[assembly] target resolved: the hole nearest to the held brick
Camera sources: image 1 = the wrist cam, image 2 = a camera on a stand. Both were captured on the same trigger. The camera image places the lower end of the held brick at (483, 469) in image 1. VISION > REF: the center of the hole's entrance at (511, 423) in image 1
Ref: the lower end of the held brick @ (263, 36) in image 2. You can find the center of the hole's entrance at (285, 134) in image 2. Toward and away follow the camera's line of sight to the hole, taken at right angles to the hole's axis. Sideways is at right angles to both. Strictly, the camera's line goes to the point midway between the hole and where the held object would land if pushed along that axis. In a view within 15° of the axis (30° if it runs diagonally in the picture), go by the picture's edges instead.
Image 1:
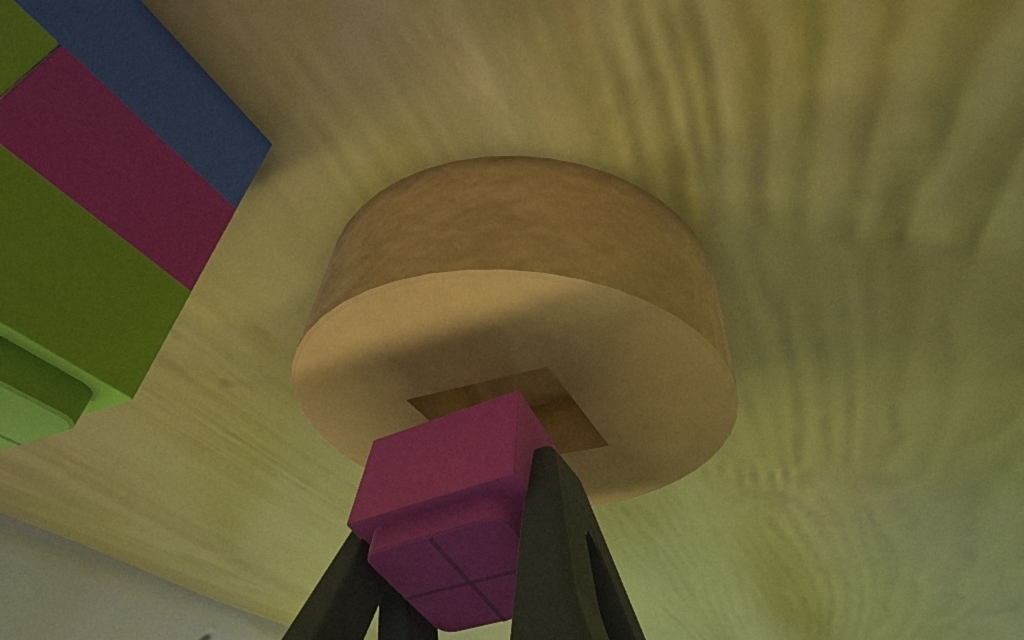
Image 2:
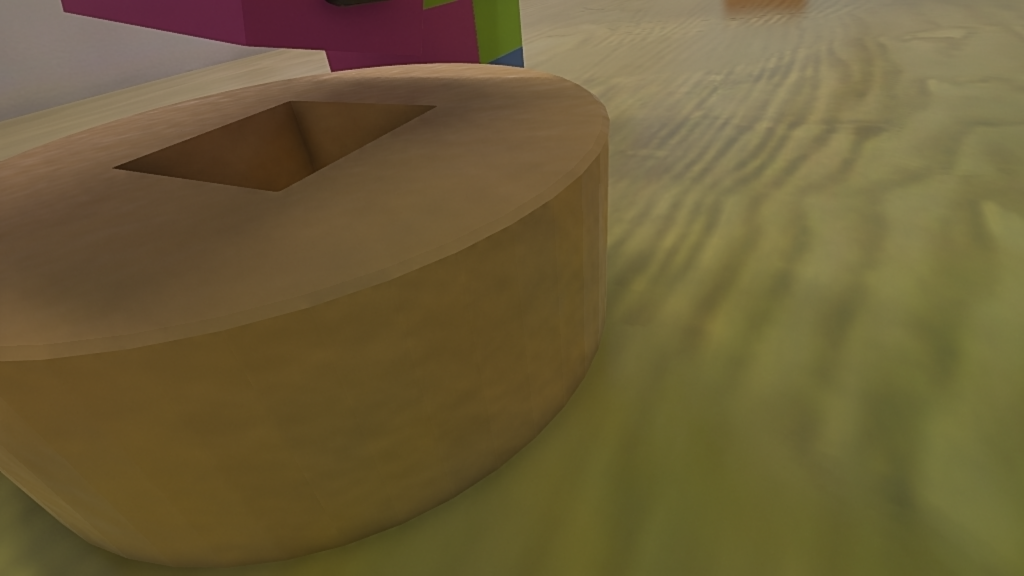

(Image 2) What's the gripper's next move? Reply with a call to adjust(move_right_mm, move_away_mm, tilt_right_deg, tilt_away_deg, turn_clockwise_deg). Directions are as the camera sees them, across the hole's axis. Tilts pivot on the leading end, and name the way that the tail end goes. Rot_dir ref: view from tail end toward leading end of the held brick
adjust(-1.6, -5.1, -15, -2, 0)
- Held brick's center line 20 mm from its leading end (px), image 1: (472, 559)
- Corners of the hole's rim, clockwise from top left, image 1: (405, 399), (548, 366), (609, 445), (482, 467)
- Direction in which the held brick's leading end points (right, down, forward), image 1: [0.05, -0.57, 0.82]
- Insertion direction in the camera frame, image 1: [0.07, -0.77, 0.64]
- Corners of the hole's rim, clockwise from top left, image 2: (110, 168), (290, 100), (438, 105), (278, 192)
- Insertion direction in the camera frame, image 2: [0.10, 0.81, 0.58]
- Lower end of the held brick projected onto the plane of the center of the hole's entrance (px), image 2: (294, 124)
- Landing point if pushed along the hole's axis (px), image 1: (488, 416)
